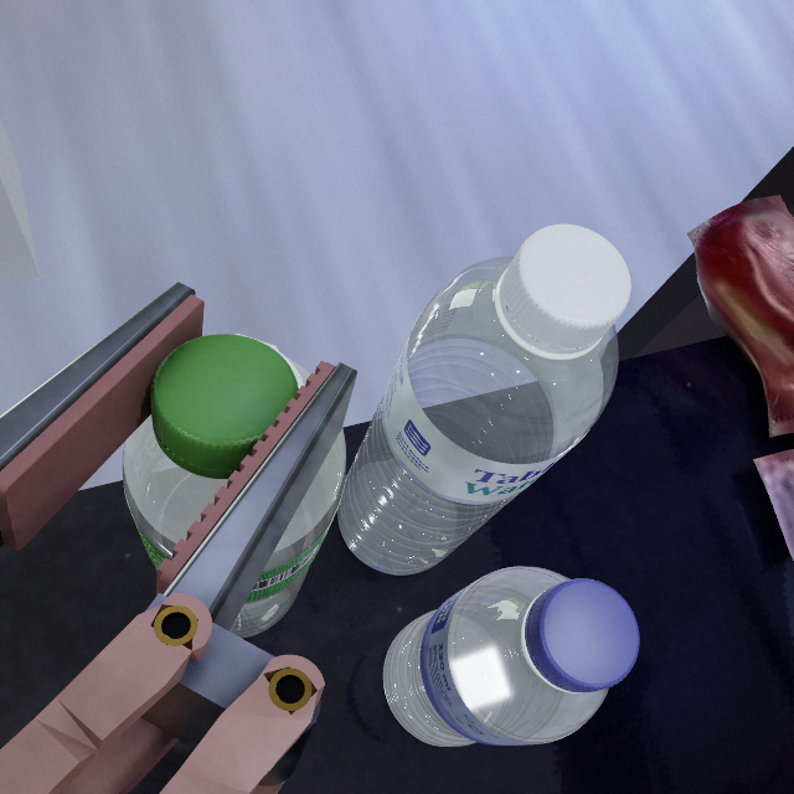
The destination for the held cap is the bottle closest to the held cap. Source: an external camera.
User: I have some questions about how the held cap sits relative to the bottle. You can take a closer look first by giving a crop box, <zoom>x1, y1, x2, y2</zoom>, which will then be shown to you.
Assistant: <zoom>50, 270, 400, 620</zoom>
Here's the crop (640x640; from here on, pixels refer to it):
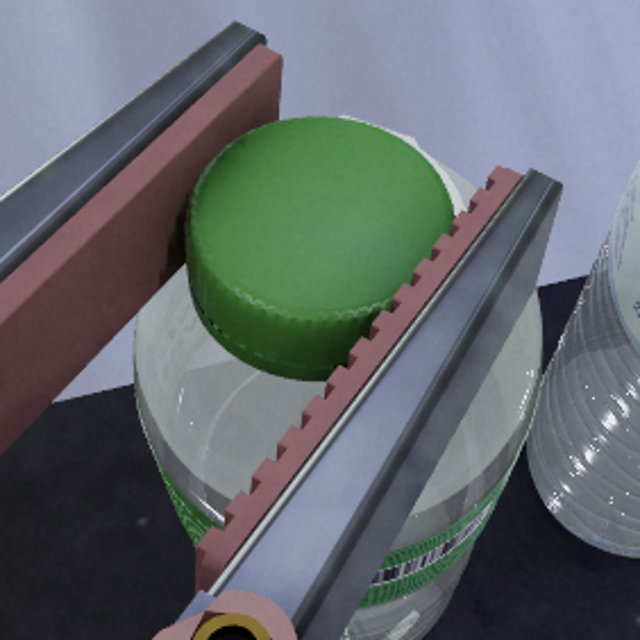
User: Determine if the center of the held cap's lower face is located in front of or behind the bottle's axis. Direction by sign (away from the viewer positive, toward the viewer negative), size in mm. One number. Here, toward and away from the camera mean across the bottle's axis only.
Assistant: -13
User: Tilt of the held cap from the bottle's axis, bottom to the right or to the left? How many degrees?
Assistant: 1° left
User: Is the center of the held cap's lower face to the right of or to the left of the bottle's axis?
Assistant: Left
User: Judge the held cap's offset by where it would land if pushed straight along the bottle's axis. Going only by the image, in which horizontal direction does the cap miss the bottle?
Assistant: Leftward
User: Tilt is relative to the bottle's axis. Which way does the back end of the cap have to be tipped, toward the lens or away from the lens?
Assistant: Toward the lens
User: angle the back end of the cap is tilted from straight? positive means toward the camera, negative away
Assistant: -14°
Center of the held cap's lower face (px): [321, 272]
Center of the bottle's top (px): [349, 201]
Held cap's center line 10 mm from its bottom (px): [324, 219]
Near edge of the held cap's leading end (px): [319, 382]
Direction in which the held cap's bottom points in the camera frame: [-0.19, 0.60, 0.78]
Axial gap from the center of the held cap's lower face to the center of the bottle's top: 9 mm
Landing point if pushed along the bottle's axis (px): [321, 299]
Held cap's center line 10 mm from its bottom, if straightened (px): [321, 238]
